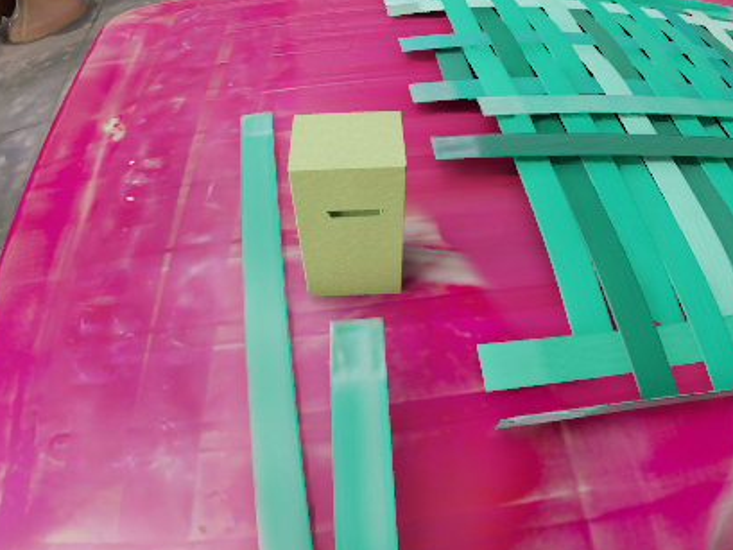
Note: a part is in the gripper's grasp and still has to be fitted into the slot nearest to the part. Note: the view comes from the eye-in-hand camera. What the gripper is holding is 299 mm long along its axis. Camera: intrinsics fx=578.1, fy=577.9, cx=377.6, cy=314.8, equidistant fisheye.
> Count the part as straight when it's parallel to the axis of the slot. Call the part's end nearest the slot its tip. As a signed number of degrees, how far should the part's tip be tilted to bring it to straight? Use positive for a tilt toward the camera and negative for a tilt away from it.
-4°
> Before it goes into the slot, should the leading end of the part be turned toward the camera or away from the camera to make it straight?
away
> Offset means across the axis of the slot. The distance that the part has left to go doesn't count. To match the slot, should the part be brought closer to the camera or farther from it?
Closer
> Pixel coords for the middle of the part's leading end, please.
[356, 318]
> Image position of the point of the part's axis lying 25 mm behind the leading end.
[358, 397]
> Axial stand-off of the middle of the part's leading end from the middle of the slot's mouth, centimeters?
2.9 cm
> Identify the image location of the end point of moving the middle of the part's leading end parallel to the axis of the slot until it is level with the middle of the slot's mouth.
[354, 244]
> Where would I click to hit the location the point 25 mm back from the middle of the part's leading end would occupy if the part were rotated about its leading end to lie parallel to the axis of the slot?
[357, 394]
